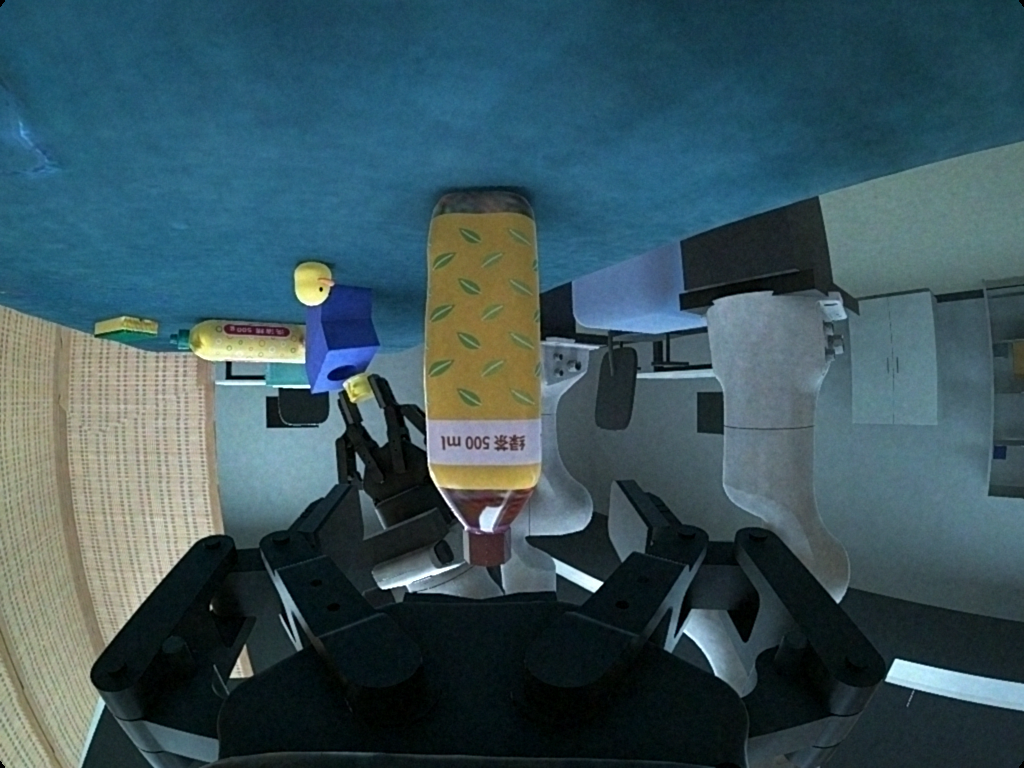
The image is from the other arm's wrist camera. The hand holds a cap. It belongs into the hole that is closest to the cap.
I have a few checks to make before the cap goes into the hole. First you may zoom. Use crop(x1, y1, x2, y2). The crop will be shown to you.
crop(320, 310, 420, 410)
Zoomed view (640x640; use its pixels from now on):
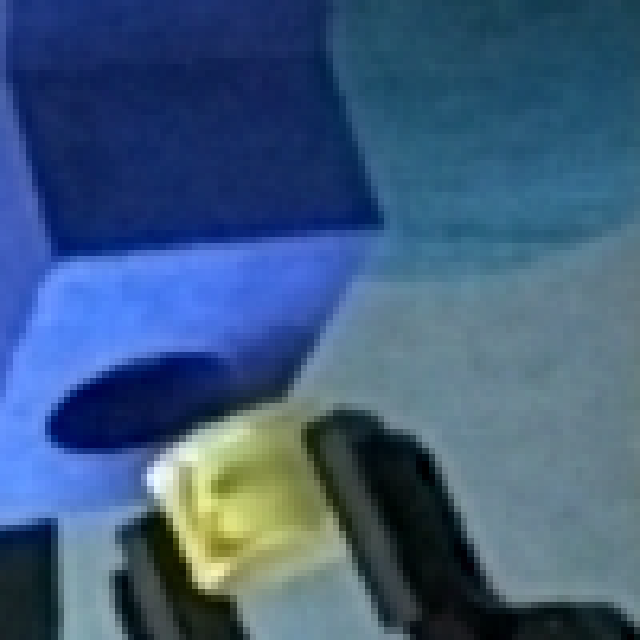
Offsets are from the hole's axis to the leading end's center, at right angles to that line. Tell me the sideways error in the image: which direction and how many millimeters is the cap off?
Right, 14.0 mm
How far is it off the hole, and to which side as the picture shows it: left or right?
14.0 mm to the right
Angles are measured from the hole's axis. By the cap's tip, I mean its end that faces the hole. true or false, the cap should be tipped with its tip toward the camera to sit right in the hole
false
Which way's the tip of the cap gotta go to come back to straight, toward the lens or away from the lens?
Away
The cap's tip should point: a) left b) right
b
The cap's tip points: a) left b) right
a
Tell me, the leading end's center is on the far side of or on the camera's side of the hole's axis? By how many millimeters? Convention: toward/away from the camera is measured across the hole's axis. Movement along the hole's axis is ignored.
Can't tell exactly from this view: probably between 4.0 mm to the camera's side and 8.0 mm to the far side. I'd look again from closer, or from another side.
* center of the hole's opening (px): (141, 404)
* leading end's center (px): (237, 440)
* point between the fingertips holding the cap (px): (261, 504)
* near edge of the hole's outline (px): (127, 361)
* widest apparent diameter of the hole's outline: 203 px
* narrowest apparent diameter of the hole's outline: 86 px
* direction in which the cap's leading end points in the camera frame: [-0.43, -0.89, 0.12]
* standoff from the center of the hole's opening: 9.1 mm
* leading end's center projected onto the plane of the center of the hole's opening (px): (223, 393)
